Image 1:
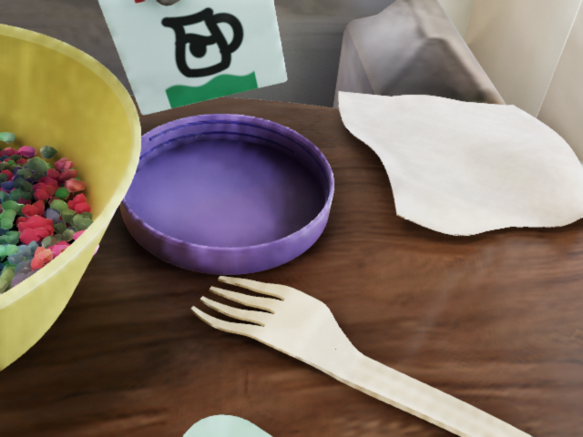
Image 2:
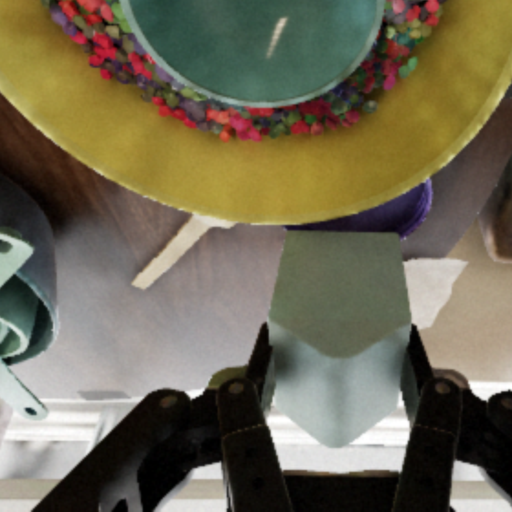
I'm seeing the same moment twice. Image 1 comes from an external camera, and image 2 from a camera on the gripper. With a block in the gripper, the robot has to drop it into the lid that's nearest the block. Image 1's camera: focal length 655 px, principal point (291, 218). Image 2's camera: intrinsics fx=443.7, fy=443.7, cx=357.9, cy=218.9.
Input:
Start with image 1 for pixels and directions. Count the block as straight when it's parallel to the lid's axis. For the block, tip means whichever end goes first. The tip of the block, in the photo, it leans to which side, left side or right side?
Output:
right

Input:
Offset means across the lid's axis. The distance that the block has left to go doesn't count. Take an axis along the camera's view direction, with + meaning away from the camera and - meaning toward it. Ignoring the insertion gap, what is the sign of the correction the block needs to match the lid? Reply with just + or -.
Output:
+

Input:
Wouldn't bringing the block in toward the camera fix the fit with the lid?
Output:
No

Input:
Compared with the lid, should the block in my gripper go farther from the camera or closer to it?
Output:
It should go farther from the camera.

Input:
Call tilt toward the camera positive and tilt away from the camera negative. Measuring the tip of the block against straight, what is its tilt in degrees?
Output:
-3°

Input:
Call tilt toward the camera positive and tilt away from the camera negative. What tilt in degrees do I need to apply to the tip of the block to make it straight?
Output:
+3°

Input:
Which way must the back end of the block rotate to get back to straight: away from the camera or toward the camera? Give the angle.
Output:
Away from the camera, 3°

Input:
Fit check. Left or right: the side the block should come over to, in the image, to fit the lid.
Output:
Right

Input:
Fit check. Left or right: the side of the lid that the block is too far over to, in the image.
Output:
Left
